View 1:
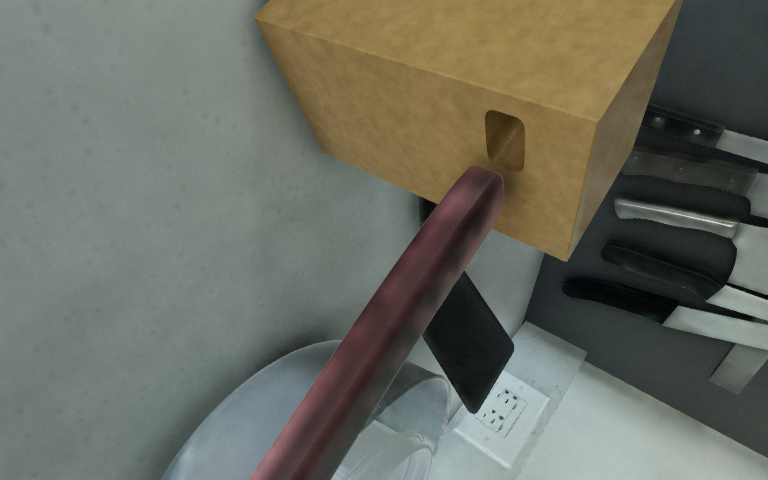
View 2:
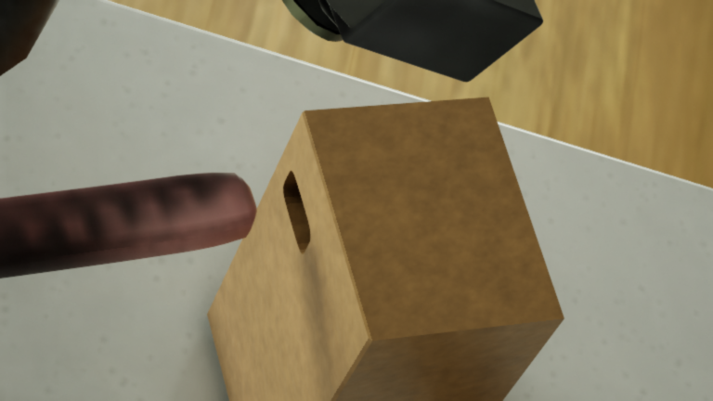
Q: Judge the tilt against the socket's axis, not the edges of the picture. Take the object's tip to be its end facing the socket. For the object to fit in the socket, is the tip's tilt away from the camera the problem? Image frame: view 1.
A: No
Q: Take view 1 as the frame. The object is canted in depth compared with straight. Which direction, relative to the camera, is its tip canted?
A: Toward the camera
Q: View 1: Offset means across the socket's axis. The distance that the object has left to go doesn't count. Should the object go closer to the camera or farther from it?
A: Farther
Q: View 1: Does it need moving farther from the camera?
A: Yes.
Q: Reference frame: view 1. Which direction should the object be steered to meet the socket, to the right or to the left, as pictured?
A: It should be steered to the left.
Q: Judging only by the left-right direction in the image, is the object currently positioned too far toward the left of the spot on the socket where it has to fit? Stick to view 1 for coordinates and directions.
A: No
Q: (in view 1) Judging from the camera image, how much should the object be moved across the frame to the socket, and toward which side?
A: 2.7 mm toward the left
